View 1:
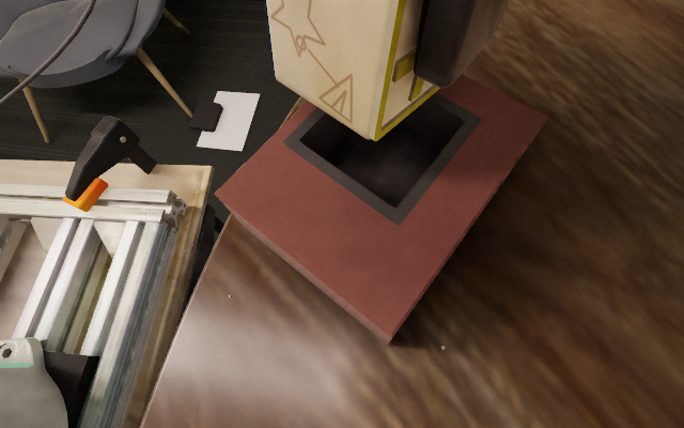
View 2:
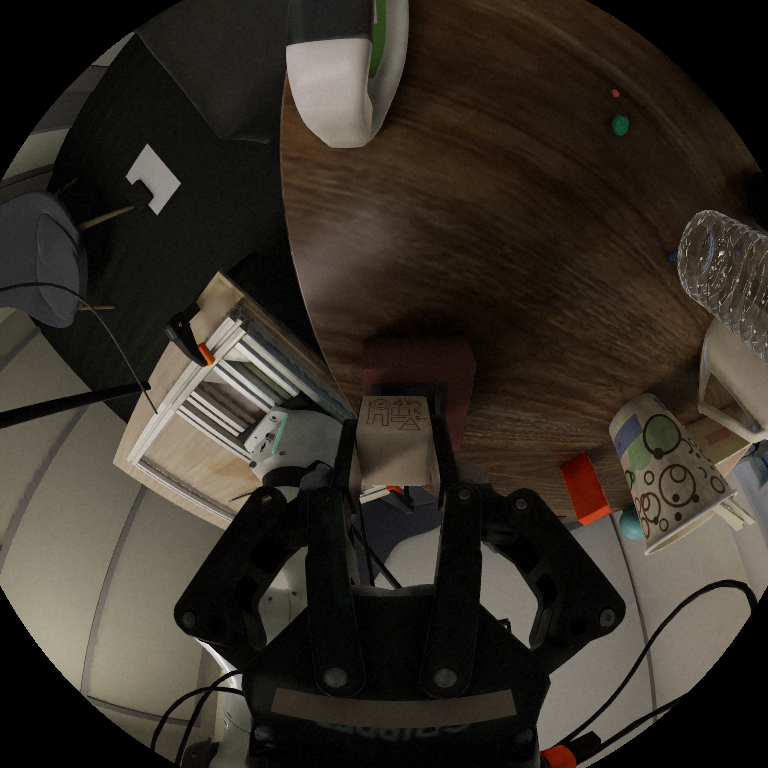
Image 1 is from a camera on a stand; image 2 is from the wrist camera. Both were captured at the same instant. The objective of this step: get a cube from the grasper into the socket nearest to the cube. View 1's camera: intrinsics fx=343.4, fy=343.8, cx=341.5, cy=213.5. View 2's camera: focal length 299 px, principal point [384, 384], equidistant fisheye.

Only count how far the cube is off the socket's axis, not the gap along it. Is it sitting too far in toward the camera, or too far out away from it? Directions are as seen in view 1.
Too far out away from it

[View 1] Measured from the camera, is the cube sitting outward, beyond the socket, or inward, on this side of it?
Outward

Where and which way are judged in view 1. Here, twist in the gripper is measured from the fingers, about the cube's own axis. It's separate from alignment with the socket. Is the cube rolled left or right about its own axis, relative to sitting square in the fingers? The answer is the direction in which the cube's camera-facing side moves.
left

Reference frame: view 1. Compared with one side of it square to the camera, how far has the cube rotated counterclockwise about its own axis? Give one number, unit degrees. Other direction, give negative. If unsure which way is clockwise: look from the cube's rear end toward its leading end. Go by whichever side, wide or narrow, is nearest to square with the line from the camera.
-33.7

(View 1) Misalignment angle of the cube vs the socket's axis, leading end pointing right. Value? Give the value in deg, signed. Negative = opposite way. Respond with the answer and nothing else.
-8.8

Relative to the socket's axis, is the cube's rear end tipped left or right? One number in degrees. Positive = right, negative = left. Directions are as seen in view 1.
8.8

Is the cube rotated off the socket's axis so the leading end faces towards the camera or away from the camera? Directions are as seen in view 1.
towards

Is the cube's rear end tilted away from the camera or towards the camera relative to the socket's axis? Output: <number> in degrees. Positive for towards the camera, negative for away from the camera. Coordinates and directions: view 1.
-11.8

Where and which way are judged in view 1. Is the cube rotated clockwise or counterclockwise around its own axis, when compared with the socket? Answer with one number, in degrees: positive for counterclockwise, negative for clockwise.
-1.1

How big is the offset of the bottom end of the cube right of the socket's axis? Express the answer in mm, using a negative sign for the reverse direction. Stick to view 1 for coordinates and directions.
-5
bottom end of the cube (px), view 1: [360, 83]
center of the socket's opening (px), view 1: [381, 130]
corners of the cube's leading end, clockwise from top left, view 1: [270, 81], [350, 36], [445, 84], [372, 145]
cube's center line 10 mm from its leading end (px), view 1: [365, 43]
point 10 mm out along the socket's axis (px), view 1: [382, 104]
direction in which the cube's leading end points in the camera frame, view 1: [-0.08, 0.57, 0.82]
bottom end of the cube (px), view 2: [394, 421]
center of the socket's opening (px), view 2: [410, 409]
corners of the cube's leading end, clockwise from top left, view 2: [361, 395], [426, 393], [424, 444], [365, 445]
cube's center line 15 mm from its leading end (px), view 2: [394, 439]
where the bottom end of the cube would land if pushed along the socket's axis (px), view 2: [394, 407]
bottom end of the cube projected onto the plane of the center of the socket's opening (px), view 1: [361, 110]

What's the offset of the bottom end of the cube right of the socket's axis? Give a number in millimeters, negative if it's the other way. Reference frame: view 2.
-8

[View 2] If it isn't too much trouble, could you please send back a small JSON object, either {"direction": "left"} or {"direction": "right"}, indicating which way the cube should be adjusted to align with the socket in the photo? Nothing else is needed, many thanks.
{"direction": "right"}
